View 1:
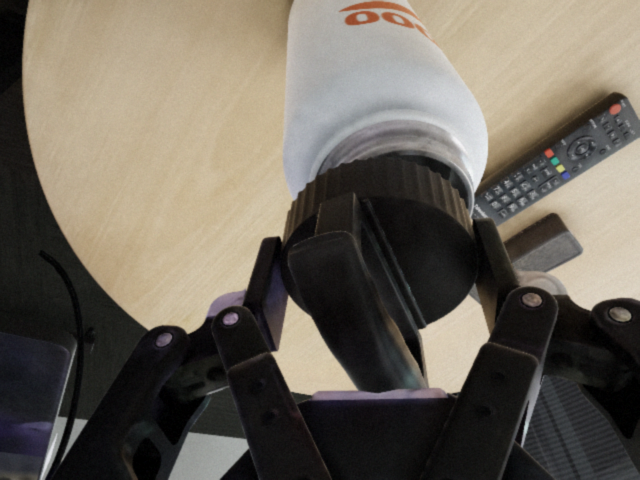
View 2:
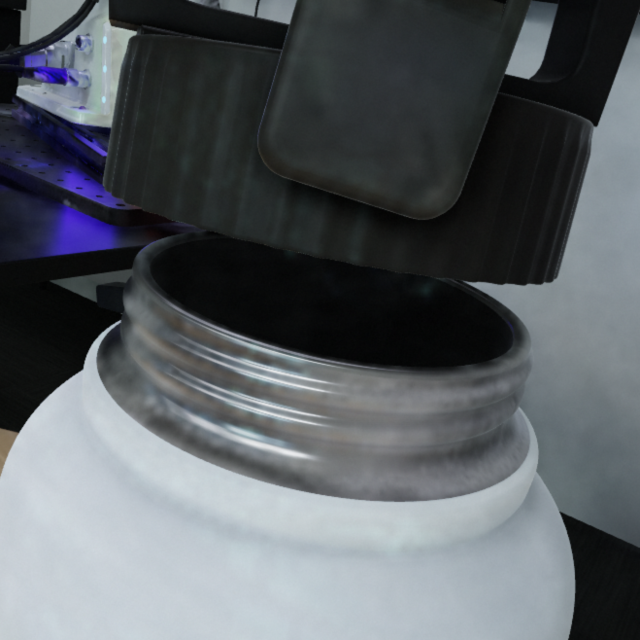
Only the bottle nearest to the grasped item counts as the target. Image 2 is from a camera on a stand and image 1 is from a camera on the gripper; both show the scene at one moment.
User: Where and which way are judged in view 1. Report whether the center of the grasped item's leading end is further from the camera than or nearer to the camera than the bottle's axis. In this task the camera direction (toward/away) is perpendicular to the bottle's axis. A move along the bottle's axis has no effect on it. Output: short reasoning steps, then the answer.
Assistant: View 1: leading end at (375, 235), bottle at (398, 215)
View 2: leading end at (327, 226), bottle at (333, 285)
Let g be the gap along the axis, d the offset away from view 1's camera, and s the offset to the right in view 1
s ≈ -10.2 mm
In view 1 it looks 4.6 mm out along the axis: 0.65 g + 0.76 d + 0.03 s = 4.6
In view 2 it looks 8.8 mm out along the axis: 0.96 g - 0.04 d - 0.28 s = 8.8
Solving: g = 6.2 mm, d = 1.1 mm
So: further
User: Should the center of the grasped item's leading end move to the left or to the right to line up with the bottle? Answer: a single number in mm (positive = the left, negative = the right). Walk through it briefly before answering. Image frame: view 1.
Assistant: Leading end at (375, 235), bottle at (398, 215)
Gap along the axis ≈ 6.3 mm
Pushed straight on, it lands at (373, 224)
Its miss has a component of 26.7 px to the left
Scale that way ≈ 2.62 px/mm
Offset = 26.7 / 2.62 = 10.2 mm
So: -10.2
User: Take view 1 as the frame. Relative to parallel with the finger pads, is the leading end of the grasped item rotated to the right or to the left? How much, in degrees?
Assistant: 0 degrees
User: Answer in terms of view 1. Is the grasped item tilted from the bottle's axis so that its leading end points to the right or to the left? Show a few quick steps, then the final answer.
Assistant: Leading end at (375, 235)
50 mm back along its center line: (380, 346)
If it were straight, that would be at (398, 345)
The difference has a component of 17.4 px to the left
At about 3.39 px/mm, that's 17.4 / 3.39 = 5.1 mm
Its rear end leans asin(5.1 / 50) = 6° that way, so its leading end points to the right
So: right
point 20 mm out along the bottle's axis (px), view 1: (408, 251)
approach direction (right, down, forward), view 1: [-0.04, -0.66, 0.75]
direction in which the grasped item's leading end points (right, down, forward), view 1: [0.06, -0.67, 0.74]
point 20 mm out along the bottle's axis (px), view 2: (362, 148)
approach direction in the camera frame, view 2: [-0.17, 0.92, 0.35]
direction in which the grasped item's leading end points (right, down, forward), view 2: [-0.18, 0.95, 0.25]
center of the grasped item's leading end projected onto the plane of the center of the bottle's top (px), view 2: (319, 264)
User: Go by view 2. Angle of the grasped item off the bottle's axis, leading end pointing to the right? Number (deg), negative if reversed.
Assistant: 0
